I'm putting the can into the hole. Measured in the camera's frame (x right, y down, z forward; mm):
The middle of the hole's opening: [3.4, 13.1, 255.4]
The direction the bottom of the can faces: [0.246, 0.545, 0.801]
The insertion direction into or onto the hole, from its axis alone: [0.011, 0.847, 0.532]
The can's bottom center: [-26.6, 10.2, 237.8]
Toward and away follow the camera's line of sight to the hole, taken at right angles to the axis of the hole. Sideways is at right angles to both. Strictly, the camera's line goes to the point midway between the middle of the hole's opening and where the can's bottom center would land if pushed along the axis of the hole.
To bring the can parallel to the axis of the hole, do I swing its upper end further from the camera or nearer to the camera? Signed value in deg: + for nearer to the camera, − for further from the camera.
-23

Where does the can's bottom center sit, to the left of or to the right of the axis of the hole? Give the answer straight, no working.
Left

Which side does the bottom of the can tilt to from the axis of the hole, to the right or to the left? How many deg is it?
15° right

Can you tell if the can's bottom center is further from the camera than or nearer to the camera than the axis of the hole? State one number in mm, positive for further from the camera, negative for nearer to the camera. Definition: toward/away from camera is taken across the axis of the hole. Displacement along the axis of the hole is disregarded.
-11.3
